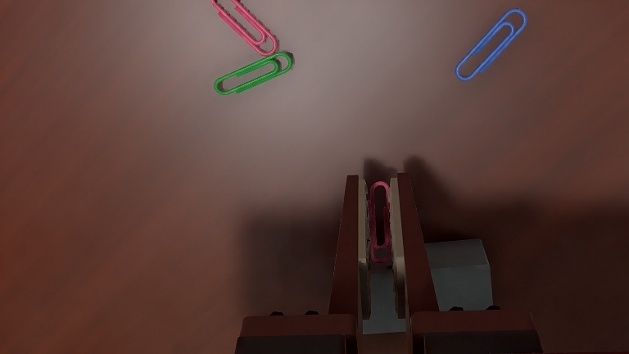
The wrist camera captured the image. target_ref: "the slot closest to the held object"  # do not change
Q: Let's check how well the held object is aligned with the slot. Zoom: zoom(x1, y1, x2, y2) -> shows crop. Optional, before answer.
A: zoom(310, 180, 450, 320)
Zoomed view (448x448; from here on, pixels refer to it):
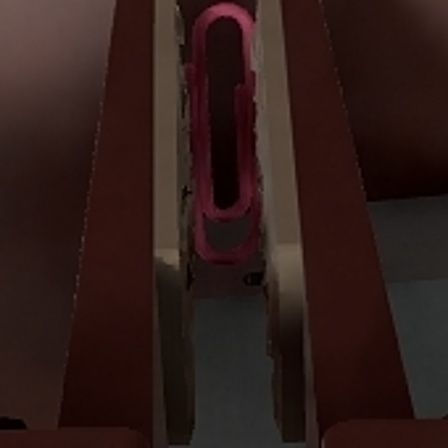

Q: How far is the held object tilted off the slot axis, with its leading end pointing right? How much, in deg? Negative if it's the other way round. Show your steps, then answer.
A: Leading end at (229, 264)
20 mm back along its center line: (220, 81)
If it were straight, that would be at (205, 81)
The difference has a component of 14.8 px right
At about 10.06 px/mm, that's 14.8 / 10.06 = 1.5 mm
Its rear end leans asin(1.5 / 20) = 4° that way, so its leading end points left
Answer: -4

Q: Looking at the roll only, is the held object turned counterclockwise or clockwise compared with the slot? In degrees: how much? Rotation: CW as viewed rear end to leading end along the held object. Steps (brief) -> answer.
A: Across its leading end, its midline runs from (201, 269) to (256, 260)
Matched to the slot, that would run from (200, 265) to (258, 264)
So it's rolled about 19° counterclockwise
Answer: counterclockwise, 19 deg

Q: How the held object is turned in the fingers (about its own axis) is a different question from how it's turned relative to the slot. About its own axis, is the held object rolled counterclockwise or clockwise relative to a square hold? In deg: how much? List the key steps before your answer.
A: Across its leading end, its midline runs from (201, 269) to (256, 260)
Square in the fingers, that would run from (200, 265) to (258, 263)
So it's rolled about 17° counterclockwise
Answer: counterclockwise, 17 deg
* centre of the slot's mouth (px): (293, 275)
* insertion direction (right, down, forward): [0.14, 0.96, 0.25]
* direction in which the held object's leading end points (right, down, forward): [0.07, 0.96, 0.29]
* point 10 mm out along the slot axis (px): (282, 183)
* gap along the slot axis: 1.1 mm
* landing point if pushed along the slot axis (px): (230, 274)
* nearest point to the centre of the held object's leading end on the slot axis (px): (292, 265)
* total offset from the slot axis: 6.7 mm
